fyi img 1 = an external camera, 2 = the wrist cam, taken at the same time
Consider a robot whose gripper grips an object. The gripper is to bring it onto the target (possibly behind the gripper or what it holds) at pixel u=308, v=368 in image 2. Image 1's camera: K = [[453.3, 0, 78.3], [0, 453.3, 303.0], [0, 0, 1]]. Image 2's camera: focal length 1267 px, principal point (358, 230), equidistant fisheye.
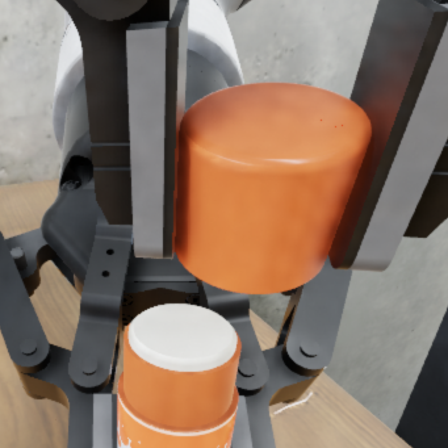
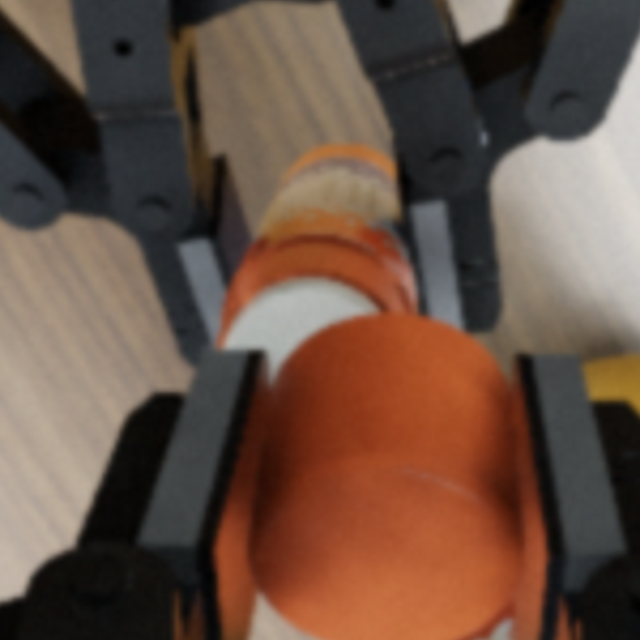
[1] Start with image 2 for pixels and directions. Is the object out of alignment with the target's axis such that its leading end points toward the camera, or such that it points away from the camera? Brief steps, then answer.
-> Leading end at (390, 413)
20 mm back along its center line: (386, 536)
If it were straight, that would be at (385, 487)
The difference has a component of 51.8 px away from the camera
At about 9.12 px/mm, that's 51.8 / 9.12 = 5.7 mm
Its tail end leans asin(5.7 / 20) = 17° that way, so its leading end points toward the camera
=> toward

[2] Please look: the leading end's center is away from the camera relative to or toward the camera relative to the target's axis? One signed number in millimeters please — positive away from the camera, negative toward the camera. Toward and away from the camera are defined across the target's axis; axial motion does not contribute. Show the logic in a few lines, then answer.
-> Image 2: leading end at (390, 413), target at (308, 368)
Image 1: leading end at (247, 242), target at (181, 328)
Let g be the gap along the axis, d the offset away from image 2's camera, and s the offset to the right in image 2
s ≈ 10.5 mm
In image 2 it looks 2.6 mm out along the axis: 0.34 g + 0.94 d - 0.09 s = 2.6
In image 1 it looks 17.1 mm out along the axis: 0.83 g - 0.55 d - 0.09 s = 17.1
Solving: g = 19.6 mm, d = -3.3 mm
=> -3.3

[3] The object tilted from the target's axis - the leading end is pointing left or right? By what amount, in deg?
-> 3 degrees left

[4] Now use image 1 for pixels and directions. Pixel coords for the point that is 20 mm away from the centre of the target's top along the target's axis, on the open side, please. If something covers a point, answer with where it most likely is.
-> (188, 241)

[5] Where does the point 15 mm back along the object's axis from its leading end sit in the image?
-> (261, 172)

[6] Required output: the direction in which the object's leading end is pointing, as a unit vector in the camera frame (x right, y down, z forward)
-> [0.12, 0.68, 0.73]

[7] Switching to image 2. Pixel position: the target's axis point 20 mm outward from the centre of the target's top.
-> (293, 427)

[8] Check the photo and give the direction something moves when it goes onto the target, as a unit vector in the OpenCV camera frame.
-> [0.05, -0.23, 0.97]

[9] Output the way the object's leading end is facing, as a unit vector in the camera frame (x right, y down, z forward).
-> [0.04, -0.50, 0.87]

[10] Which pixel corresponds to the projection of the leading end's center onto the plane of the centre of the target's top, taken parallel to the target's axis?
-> (393, 357)

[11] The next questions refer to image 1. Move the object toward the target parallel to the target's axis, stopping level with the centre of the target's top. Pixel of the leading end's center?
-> (234, 328)
